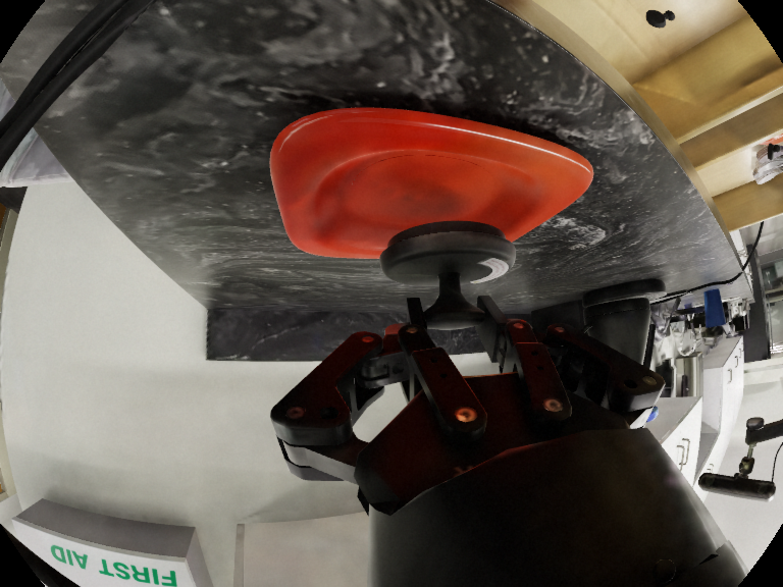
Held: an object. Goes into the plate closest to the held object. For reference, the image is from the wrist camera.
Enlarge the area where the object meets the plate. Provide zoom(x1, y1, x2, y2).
zoom(170, 0, 640, 470)
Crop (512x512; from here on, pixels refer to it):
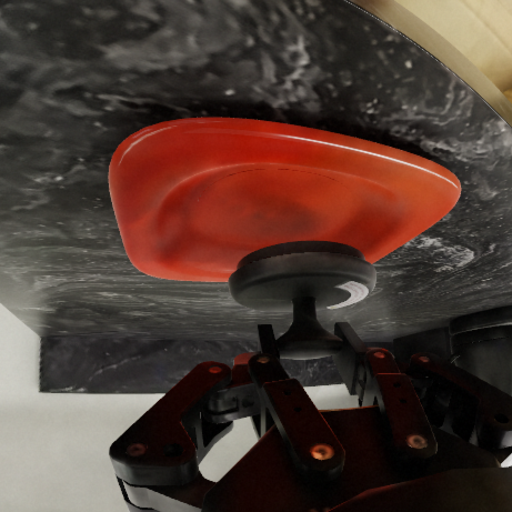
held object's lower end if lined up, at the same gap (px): (276, 261)

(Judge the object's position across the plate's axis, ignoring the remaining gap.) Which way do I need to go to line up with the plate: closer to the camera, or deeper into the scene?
Closer to the camera.

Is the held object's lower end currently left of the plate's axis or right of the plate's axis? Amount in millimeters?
right, 12 mm

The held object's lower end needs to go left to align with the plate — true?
yes
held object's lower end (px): (301, 267)
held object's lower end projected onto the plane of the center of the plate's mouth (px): (299, 247)
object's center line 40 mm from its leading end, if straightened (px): (307, 345)
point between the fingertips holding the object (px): (302, 340)
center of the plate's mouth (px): (274, 240)
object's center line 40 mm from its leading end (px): (306, 345)
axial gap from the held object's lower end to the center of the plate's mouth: 11 mm
